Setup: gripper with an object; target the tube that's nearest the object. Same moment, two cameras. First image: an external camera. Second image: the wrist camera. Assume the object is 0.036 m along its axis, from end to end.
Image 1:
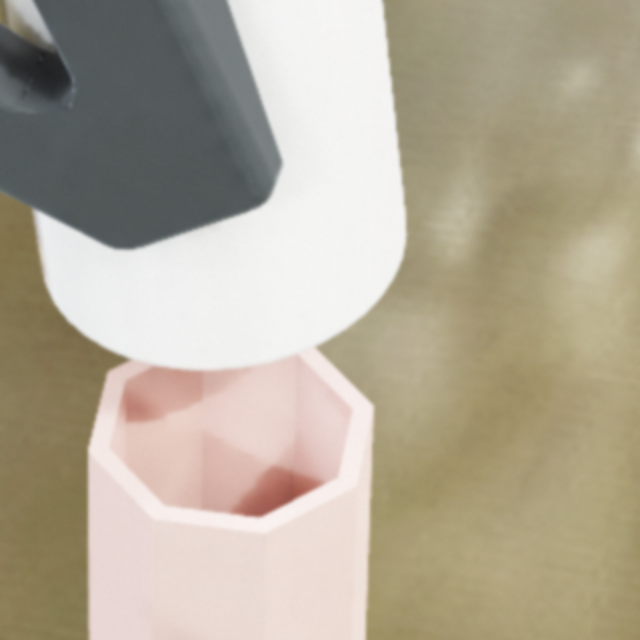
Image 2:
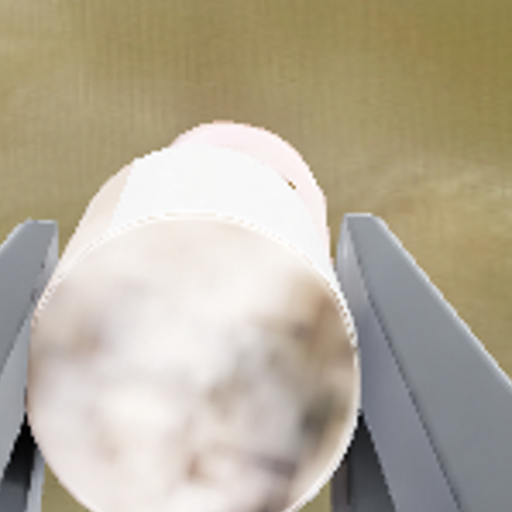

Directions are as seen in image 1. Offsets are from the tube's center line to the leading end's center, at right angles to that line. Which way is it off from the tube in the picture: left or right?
Left

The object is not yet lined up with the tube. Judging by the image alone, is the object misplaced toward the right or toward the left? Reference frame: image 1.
Toward the left

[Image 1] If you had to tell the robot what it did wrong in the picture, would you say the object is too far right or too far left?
I'd say it's too far left.

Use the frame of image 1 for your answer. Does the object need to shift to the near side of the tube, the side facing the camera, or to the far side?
near

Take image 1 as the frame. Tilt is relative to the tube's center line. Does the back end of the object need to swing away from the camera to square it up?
No

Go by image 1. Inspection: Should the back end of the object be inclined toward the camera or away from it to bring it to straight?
The back end should be inclined 3° toward the camera.

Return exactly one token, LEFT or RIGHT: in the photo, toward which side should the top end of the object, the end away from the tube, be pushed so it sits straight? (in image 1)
RIGHT

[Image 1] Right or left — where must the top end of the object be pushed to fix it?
It must be pushed to the right.
